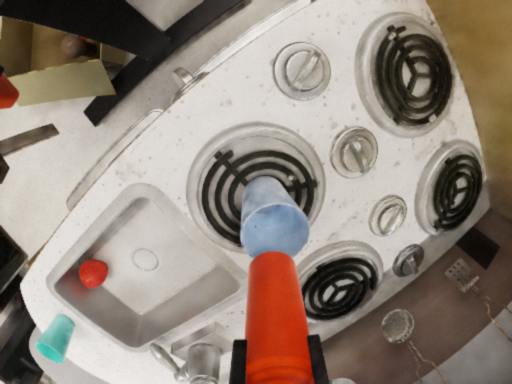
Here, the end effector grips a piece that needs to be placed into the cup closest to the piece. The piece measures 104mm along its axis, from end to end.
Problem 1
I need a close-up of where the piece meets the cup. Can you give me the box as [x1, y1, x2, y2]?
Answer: [140, 114, 410, 384]
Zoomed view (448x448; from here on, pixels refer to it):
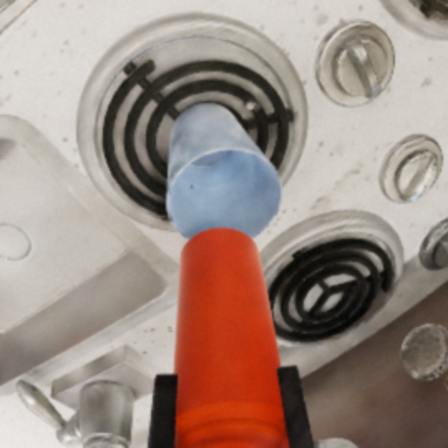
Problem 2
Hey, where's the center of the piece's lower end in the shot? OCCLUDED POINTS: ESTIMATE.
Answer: (219, 257)
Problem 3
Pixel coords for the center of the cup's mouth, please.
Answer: (225, 201)
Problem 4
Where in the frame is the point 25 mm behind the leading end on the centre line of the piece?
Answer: (222, 299)
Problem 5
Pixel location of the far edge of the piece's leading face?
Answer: (228, 285)
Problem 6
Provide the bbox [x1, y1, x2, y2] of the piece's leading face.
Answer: [180, 225, 259, 286]
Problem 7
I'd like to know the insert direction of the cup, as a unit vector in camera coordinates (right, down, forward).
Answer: [-0.11, -0.37, 0.92]
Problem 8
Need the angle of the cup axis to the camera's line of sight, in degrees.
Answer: 33
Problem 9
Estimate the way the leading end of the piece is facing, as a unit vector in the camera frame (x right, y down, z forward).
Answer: [0.01, -0.38, 0.93]
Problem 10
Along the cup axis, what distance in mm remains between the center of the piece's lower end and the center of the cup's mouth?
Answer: 8 mm
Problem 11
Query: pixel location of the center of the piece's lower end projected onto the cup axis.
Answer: (229, 211)
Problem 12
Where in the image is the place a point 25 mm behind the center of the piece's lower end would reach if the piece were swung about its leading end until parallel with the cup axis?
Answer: (230, 298)
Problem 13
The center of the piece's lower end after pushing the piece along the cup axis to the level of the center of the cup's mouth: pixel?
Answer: (216, 246)
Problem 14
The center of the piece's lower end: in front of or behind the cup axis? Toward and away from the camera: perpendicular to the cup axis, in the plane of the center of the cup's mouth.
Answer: Behind
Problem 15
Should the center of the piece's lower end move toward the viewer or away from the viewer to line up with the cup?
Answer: Toward
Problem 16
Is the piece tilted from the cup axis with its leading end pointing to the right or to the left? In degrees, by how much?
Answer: 7° right
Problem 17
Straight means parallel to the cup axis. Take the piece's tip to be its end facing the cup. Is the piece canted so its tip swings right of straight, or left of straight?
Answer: Right
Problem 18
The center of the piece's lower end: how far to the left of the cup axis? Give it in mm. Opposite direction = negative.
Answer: 9
